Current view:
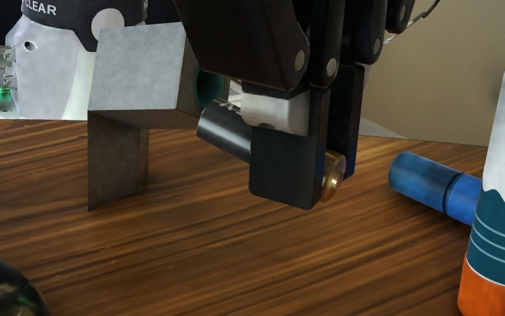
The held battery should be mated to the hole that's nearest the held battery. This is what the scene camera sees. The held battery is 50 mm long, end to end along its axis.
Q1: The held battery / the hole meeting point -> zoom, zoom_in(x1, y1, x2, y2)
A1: zoom_in(60, 0, 320, 260)
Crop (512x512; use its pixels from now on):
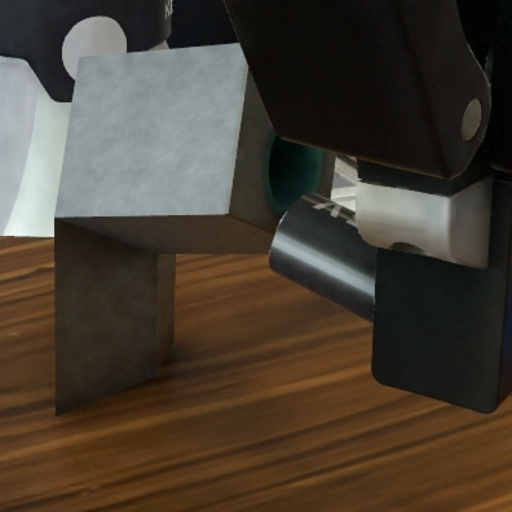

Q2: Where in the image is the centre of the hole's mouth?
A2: (293, 163)

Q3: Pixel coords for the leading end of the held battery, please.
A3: (291, 230)

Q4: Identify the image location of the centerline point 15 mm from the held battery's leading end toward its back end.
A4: (366, 266)

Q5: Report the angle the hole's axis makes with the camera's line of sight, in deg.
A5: 54°

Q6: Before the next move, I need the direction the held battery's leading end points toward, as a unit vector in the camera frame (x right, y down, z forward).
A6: [-0.83, -0.41, 0.39]

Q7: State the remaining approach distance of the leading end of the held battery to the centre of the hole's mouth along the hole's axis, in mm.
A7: 5.2 mm

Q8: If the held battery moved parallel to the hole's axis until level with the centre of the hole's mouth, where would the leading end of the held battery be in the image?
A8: (266, 231)

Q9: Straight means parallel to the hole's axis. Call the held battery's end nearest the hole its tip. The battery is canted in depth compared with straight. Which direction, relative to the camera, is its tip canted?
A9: Toward the camera

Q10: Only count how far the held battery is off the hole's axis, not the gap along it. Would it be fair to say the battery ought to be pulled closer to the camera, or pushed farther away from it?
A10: pushed

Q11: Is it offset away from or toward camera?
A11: Toward

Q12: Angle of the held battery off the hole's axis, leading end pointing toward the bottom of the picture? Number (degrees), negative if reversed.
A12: -23

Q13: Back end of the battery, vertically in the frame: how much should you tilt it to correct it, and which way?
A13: 23°, up

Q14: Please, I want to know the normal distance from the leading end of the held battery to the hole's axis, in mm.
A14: 14.0 mm
